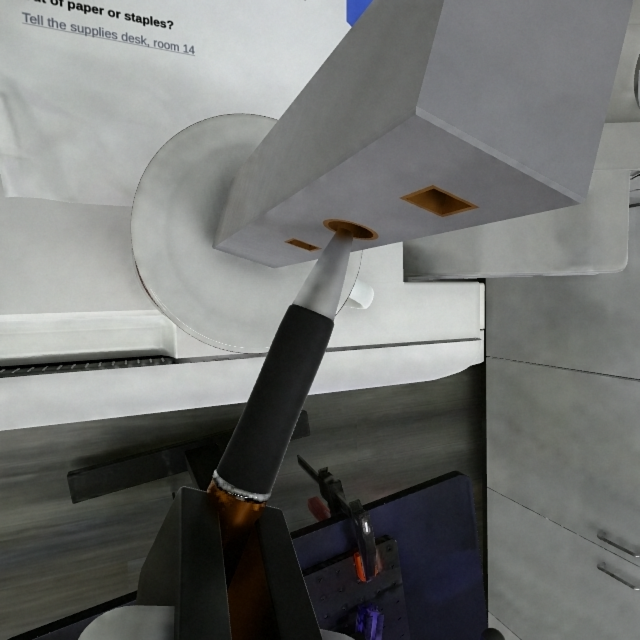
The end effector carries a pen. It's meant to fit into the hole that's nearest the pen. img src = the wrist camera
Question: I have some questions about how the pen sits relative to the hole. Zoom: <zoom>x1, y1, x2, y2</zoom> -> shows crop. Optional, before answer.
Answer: <zoom>230, 180, 420, 370</zoom>
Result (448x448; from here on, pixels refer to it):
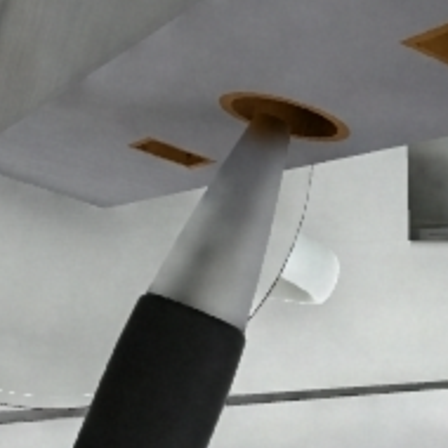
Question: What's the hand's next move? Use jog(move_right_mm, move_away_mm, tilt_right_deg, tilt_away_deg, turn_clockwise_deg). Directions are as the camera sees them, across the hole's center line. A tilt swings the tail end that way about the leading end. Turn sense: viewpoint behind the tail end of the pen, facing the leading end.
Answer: jog(0.8, -0.3, 7, 0, 0)
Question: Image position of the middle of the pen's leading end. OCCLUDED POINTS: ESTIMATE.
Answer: (273, 121)
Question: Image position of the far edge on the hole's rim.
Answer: (280, 131)
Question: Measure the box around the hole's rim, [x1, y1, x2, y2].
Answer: [230, 97, 338, 137]
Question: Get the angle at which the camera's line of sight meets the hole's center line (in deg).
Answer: 75°
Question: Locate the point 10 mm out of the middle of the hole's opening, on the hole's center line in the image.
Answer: (254, 227)
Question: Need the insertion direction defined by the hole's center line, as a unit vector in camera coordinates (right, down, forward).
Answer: [0.26, -0.96, 0.06]
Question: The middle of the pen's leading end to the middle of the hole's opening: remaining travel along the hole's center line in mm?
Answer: 0.5 mm
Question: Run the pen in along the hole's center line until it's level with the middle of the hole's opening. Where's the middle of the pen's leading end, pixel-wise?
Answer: (275, 116)
